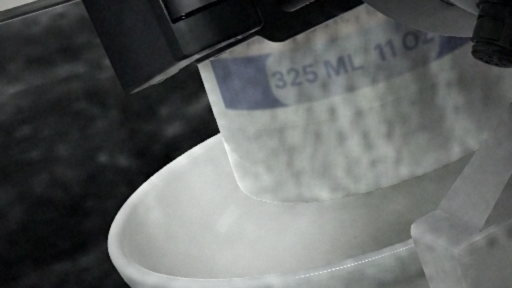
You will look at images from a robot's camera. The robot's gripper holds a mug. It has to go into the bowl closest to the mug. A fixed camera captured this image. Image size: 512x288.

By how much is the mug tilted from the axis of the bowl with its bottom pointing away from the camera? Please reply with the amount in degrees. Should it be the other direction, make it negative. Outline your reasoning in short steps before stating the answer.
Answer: Bottom at (380, 142)
30 mm back along its center line: (348, 40)
If it were straight, that would be at (349, 41)
The difference has a component of 1.3 px further from the camera
At about 1.05 px/mm, that's 1.3 / 1.05 = 1.2 mm
Its tail end leans asin(1.2 / 30) = 2° that way, so its bottom points nearer to the camera
Answer: -2
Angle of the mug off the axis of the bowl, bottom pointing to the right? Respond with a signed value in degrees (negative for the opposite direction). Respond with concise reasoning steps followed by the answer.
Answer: Bottom at (380, 142)
30 mm back along its center line: (348, 40)
If it were straight, that would be at (349, 41)
The difference has a component of 0.5 px to the left
At about 3.71 px/mm, that's 0.5 / 3.71 = 0.1 mm
Its tail end leans asin(0.1 / 30) = 0° that way
Answer: 0
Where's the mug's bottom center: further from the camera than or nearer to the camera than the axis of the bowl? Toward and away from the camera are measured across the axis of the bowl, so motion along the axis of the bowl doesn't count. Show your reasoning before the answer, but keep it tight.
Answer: Bottom at (380, 142), bowl at (349, 161)
Gap along the axis ≈ 3.9 mm
Pushed straight in, it lands at (384, 154)
Its miss has a component of 3.9 px nearer to the camera
Scale that way ≈ 1.22 px/mm
Offset = 3.9 / 1.22 = 3.2 mm
Answer: Nearer
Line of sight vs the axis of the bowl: 70 degrees
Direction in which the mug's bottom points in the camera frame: [0.30, 0.91, 0.28]
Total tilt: 2 degrees
